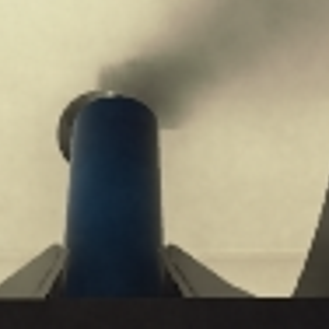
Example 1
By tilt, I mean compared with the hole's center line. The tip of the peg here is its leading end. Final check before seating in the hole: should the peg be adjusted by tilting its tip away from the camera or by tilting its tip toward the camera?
It should be adjusted by tilting its tip 14° away from the camera.

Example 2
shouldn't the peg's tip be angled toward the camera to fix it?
no

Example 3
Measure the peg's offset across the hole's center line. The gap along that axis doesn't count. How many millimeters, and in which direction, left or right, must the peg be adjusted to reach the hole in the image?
3.5 mm, left

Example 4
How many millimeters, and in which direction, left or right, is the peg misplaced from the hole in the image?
3.5 mm, right

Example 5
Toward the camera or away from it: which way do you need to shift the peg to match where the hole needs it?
Away

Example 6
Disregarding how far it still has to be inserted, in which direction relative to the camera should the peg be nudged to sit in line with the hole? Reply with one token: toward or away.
away
